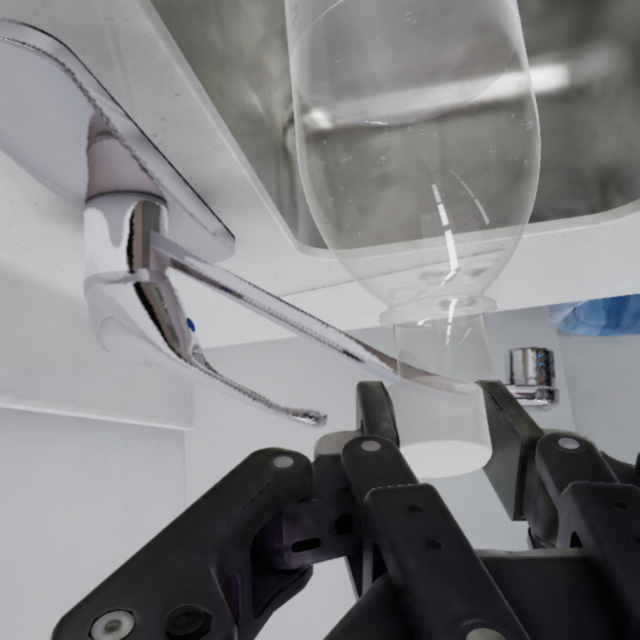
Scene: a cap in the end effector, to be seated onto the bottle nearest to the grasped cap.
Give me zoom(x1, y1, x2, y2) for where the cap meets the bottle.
zoom(320, 220, 630, 530)
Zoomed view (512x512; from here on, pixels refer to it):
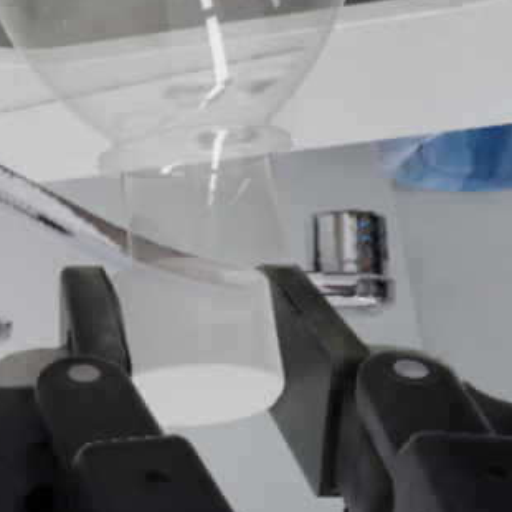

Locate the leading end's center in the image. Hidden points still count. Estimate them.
(180, 296)

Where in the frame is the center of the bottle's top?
(194, 161)

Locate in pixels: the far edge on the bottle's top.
(195, 181)

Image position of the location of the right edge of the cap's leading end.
(270, 287)

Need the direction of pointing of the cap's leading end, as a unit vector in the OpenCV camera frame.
[-0.01, -0.85, 0.52]

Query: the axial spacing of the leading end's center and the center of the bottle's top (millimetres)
22.7

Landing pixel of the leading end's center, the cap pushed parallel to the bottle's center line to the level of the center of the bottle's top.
(163, 165)

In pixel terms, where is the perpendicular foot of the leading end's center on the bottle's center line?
(212, 292)

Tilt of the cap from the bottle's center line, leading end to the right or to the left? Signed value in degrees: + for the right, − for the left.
0.8

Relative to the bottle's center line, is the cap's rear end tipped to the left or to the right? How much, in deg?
0.8° left

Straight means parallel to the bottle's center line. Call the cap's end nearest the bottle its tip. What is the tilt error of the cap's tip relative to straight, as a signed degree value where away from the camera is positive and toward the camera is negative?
+18.2°

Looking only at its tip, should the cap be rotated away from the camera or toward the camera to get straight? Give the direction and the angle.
Toward the camera, 18.2°
